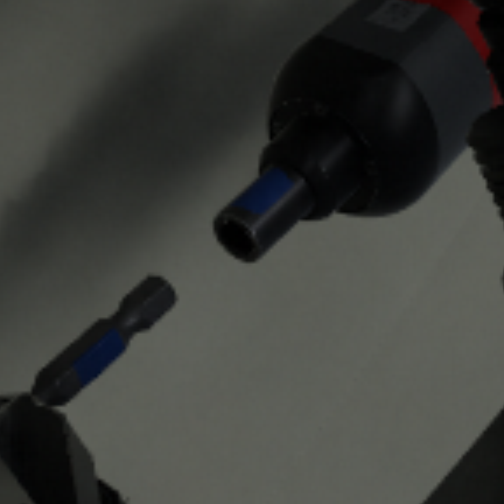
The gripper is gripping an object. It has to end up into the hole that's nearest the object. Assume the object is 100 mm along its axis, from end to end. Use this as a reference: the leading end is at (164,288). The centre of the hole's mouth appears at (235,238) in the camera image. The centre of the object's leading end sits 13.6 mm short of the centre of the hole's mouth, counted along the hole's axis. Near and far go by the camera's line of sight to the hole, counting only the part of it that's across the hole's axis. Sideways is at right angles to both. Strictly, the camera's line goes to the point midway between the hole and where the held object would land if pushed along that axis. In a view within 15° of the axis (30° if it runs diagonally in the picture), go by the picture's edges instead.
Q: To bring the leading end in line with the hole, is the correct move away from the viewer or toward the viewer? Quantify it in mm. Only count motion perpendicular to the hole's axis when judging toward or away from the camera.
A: 5 mm toward
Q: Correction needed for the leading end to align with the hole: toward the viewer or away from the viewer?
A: toward
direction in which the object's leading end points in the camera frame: [0.69, -0.56, 0.45]
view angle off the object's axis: 63.6 degrees
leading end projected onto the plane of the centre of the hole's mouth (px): (217,240)
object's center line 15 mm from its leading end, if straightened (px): (101,345)
